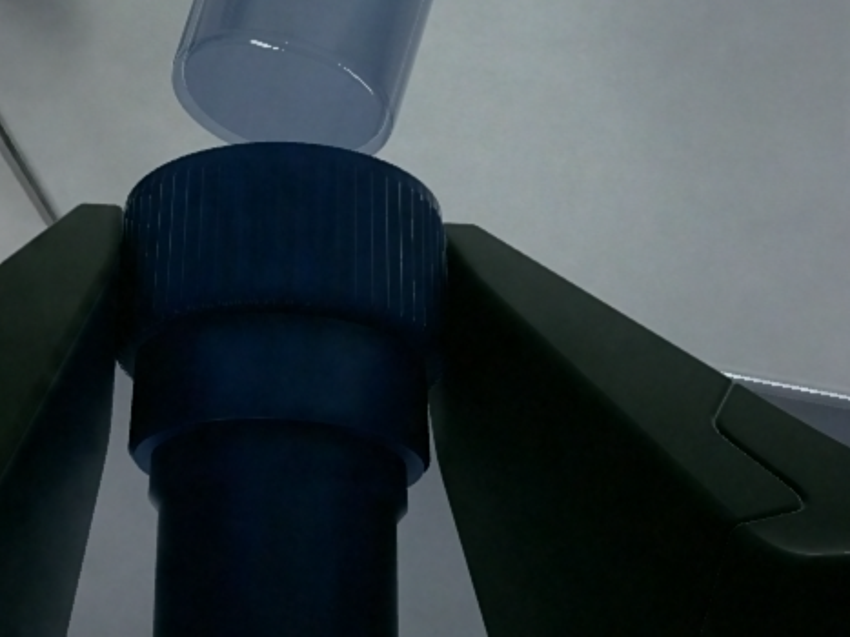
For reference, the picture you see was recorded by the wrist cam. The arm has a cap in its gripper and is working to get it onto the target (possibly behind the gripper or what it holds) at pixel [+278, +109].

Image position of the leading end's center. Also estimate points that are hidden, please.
(281, 219)
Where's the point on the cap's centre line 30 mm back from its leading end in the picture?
(275, 572)
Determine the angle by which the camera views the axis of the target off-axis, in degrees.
59 deg
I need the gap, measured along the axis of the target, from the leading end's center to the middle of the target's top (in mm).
8 mm
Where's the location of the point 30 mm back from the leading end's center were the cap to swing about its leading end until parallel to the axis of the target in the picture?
(182, 556)
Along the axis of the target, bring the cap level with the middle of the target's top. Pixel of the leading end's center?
(303, 143)
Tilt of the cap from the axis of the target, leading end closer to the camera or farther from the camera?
Farther
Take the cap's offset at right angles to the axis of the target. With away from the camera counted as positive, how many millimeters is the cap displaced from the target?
5 mm
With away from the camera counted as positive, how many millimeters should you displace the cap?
-5 mm
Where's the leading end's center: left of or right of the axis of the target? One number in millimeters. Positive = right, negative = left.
+3
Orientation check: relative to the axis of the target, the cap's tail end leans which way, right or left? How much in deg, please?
Right, 14 deg
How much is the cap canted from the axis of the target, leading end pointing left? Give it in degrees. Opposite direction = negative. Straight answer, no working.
+14
